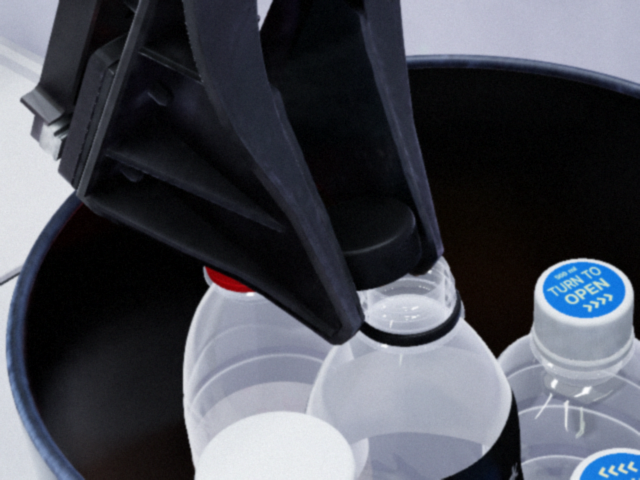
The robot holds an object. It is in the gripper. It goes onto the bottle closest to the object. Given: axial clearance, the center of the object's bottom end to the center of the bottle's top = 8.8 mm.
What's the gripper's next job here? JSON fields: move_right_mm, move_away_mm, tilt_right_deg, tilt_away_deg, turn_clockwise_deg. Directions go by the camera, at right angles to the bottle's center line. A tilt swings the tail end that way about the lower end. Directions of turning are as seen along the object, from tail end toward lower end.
{"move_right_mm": 10.2, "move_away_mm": 4.9, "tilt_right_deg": 8, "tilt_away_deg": -8, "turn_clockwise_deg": 0}
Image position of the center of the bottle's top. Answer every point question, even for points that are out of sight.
[404, 271]
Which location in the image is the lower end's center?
[366, 260]
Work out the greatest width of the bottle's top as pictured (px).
89 px
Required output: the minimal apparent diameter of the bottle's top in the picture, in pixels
57 px
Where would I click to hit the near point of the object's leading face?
[366, 290]
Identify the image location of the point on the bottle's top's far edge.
[402, 243]
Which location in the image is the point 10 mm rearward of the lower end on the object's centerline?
[359, 228]
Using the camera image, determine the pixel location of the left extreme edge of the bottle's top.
[359, 274]
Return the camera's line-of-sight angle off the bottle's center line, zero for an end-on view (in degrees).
50 degrees
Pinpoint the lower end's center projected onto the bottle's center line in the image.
[403, 246]
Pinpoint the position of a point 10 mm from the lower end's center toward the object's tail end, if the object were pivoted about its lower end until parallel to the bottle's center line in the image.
[364, 230]
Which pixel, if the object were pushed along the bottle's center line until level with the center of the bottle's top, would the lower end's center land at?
[368, 285]
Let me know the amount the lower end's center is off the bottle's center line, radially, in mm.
11 mm
